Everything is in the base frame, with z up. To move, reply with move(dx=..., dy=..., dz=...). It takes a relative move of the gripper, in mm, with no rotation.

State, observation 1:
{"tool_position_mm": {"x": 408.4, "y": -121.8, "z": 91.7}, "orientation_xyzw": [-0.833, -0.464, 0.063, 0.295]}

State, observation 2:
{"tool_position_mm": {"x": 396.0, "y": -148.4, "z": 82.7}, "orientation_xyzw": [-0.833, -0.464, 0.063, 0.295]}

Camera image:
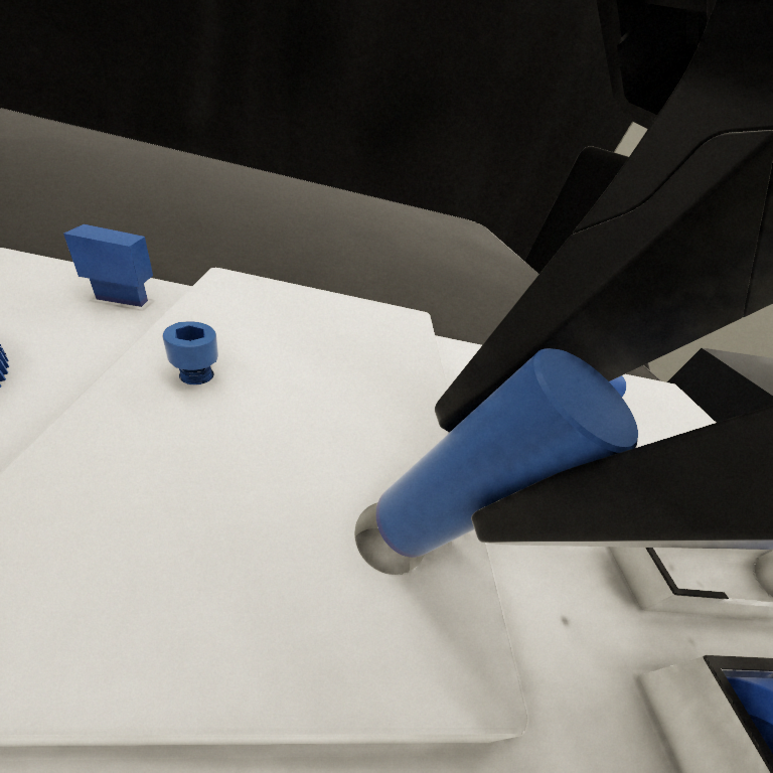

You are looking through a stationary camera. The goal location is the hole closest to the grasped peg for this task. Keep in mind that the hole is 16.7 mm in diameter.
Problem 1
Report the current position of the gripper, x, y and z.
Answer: {"x": 396.0, "y": -148.4, "z": 82.7}
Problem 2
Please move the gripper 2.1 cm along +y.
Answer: move(dx=0.0, dy=21.0, dz=0.0)
